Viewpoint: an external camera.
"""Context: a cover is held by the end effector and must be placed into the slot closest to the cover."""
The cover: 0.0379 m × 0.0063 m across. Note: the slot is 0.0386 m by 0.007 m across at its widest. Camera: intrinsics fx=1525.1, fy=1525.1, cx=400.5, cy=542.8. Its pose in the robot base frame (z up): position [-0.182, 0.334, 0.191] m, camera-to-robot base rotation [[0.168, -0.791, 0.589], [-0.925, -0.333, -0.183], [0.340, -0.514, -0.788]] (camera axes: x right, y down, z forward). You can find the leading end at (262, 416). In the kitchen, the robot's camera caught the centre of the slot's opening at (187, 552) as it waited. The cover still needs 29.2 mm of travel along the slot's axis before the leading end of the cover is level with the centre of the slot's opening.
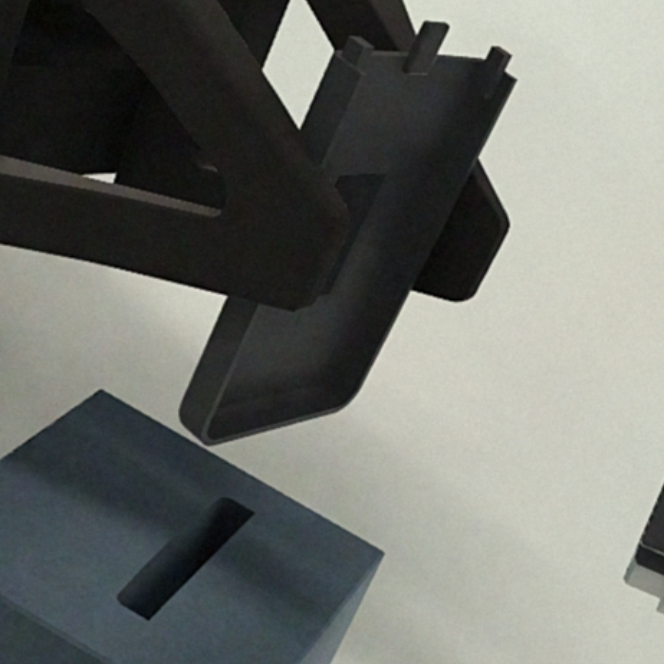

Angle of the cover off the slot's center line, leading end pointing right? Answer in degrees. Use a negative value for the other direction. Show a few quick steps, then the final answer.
Leading end at (262, 416)
50 mm back along its center line: (404, 116)
If it were straight, that would be at (387, 113)
The difference has a component of 16.9 px right
At about 7.63 px/mm, that's 16.9 / 7.63 = 2.2 mm
Its back end leans asin(2.2 / 50) = 3° that way, so its leading end points left
Answer: -3

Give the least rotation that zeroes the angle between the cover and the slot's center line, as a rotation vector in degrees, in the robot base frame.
[-3, -2, 1]

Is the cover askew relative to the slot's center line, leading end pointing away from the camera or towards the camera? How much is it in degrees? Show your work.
If it were straight, the cover would be seen about 59° from end-on
It's seen about 62° from end-on
Its back end leans 62 - 59 = 3° away from the camera, so its leading end points towards the camera
Answer: 3° towards

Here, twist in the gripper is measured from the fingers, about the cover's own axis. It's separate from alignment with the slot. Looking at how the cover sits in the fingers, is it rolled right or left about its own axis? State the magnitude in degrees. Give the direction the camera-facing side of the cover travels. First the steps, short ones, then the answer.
Across its leading end, its midline runs from (247, 404) to (276, 428)
Square in the fingers, that would run from (248, 404) to (276, 429)
So it's rolled about 1° right
Answer: 1° right

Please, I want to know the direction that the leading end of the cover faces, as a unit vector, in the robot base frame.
[-0.37, 0.05, -0.93]

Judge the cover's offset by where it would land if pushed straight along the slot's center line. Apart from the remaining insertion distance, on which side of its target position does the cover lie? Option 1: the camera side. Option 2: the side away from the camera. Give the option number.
1

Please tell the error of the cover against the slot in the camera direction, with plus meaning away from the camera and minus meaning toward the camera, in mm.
-0.9 mm

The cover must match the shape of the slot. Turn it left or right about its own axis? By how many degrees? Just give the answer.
17° right

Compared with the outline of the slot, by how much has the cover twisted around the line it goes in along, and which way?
Clockwise, 17°.

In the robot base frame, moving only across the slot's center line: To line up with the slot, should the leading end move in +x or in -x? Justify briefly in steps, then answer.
Move right ≈ -2.8 mm, along [-0.07, -1.00, 0.03]
Move away from the camera ≈ 0.9 mm, along [0.94, -0.07, -0.34]
x: -2.8 × -0.07 + 0.9 × 0.94 = 1.0 mm
Answer: +x

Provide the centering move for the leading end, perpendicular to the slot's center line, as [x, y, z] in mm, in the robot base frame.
[1.0, 2.7, -0.4]

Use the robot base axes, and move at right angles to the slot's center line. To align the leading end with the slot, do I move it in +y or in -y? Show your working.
Move right ≈ -2.8 mm, along [-0.07, -1.00, 0.03]
Move away from the camera ≈ 0.9 mm, along [0.94, -0.07, -0.34]
y: -2.8 × -1.0 + 0.9 × -0.07 = 2.7 mm
Answer: +y

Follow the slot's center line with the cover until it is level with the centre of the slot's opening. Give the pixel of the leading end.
(202, 562)
